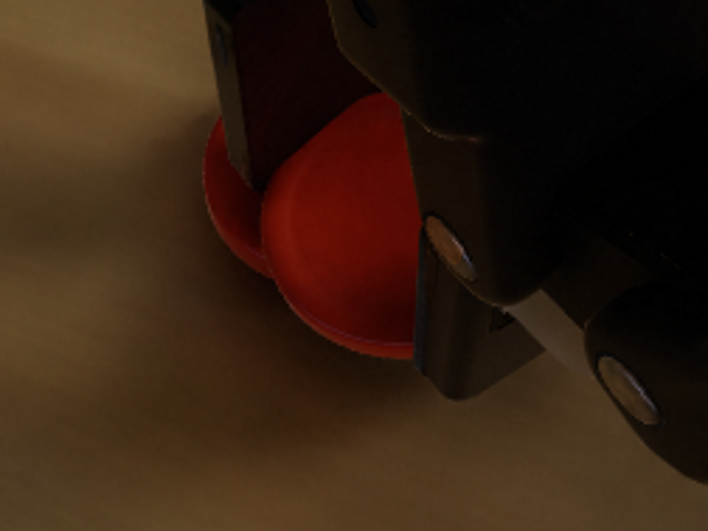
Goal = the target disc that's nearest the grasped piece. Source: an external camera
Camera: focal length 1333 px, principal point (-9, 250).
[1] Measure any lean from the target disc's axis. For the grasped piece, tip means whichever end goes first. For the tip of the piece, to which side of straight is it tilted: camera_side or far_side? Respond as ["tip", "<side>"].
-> ["tip", "far_side"]
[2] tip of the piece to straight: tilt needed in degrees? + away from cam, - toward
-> -7°
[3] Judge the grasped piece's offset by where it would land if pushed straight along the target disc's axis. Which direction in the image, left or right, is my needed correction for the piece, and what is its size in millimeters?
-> Left, 9 mm
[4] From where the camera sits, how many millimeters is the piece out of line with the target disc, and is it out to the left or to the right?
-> 9 mm, to the right
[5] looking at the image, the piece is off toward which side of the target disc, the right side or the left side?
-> the right side
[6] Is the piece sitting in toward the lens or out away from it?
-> in
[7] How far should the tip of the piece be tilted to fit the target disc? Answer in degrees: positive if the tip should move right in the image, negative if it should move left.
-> -8°
